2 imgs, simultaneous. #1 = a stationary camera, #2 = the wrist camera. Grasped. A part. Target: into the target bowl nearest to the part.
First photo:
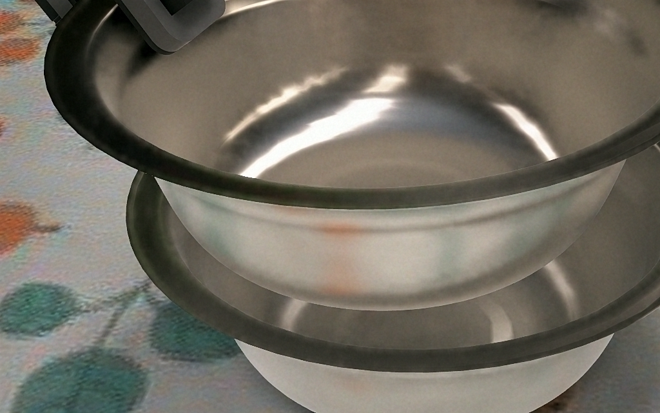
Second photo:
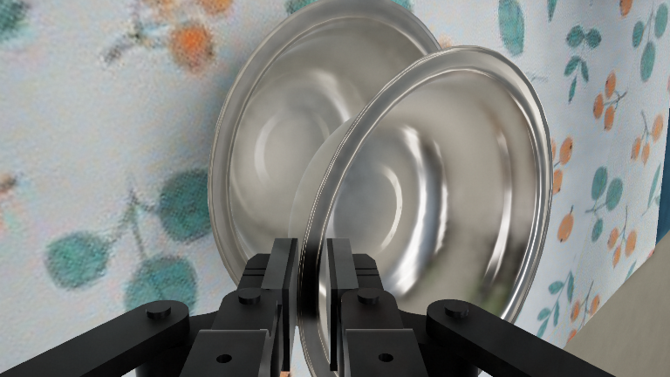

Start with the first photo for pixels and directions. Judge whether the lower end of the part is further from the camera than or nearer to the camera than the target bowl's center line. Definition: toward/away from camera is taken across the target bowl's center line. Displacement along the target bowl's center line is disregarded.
nearer

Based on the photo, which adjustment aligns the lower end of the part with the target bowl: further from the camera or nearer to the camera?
further

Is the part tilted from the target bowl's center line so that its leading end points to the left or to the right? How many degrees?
0°

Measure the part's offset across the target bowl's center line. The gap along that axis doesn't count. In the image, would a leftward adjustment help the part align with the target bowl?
No

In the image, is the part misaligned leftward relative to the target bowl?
Yes
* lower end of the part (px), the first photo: [388, 212]
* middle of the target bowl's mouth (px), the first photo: [419, 182]
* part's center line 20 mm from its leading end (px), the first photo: [386, 132]
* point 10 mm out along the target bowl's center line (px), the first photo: [418, 144]
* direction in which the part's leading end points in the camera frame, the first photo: [0.05, 0.84, 0.55]
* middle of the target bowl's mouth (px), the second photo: [359, 169]
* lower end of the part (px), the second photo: [364, 213]
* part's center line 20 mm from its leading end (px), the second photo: [400, 226]
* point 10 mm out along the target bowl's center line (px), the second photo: [376, 174]
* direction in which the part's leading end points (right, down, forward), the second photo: [-0.65, -0.21, 0.73]
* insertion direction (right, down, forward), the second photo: [-0.64, -0.21, 0.74]
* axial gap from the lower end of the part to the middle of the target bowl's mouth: 3.0 mm
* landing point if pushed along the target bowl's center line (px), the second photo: [359, 211]
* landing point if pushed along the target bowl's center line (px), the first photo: [389, 223]

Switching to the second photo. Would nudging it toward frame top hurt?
No

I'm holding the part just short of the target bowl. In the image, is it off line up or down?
down
